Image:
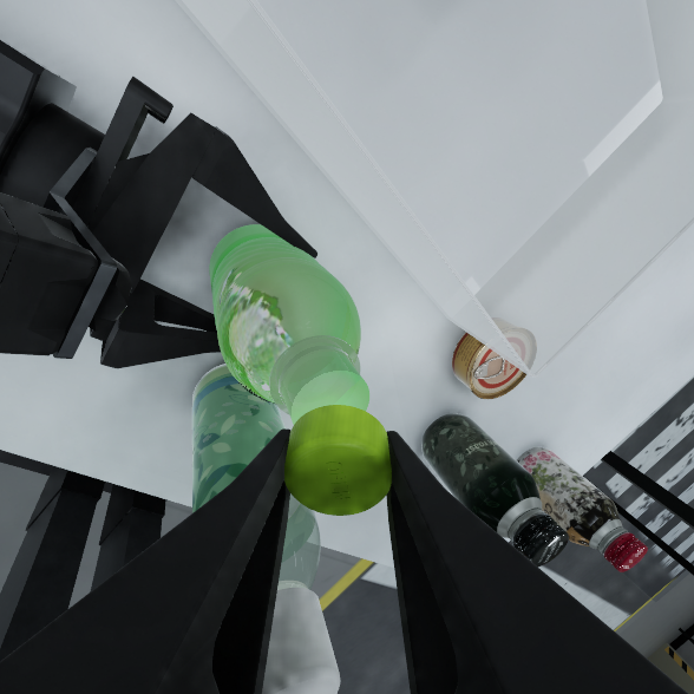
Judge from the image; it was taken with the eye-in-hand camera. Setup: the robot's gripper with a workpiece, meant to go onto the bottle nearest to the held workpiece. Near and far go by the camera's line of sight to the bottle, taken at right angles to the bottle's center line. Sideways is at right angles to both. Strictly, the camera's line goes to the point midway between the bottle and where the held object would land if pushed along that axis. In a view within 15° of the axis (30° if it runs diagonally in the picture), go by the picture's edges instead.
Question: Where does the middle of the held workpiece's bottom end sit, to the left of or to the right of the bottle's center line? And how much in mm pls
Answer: 3.7 mm left
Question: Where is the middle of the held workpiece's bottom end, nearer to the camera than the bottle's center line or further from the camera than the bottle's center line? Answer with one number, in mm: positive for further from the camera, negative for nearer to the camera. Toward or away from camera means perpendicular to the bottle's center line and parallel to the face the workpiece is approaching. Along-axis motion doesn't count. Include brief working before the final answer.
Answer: Leading end at (338, 444), bottle at (331, 406)
Gap along the axis ≈ 6.0 mm
Pushed straight on, it lands at (331, 431)
Its miss has a component of 21.4 px further from the camera
Scale that way ≈ 2.34 px/mm
Offset = 21.4 / 2.34 = 9.1 mm
Final answer: 9.1
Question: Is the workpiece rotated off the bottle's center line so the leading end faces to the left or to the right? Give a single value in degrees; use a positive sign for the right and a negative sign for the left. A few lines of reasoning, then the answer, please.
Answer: Leading end at (338, 444)
10 mm back along its center line: (337, 471)
If it were straight, that would be at (351, 469)
The difference has a component of 12.9 px to the left
At about 3.62 px/mm, that's 12.9 / 3.62 = 3.6 mm
Its tail end leans asin(3.6 / 10) = 21° that way, so its leading end points to the right
Final answer: 21
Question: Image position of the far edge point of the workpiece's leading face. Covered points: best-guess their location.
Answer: (354, 477)
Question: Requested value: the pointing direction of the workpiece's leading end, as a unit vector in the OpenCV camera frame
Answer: [0.05, -0.44, 0.89]
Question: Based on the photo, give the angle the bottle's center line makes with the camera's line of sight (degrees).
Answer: 43
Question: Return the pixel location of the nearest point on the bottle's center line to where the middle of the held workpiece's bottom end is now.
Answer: (338, 418)
